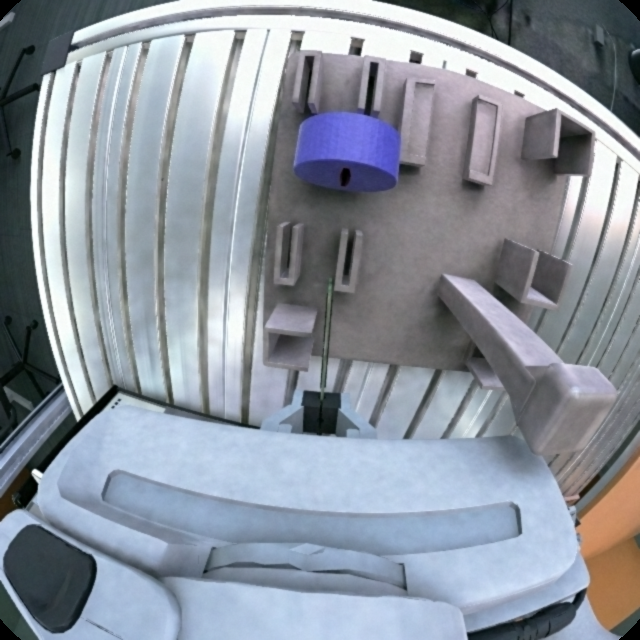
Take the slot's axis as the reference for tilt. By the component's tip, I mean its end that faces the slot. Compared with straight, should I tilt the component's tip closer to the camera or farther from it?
Farther from the camera.

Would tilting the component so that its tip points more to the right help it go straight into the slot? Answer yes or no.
yes

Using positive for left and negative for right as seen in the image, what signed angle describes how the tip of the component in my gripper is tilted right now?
3°

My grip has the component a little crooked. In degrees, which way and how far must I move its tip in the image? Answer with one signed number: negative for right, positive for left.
-3°
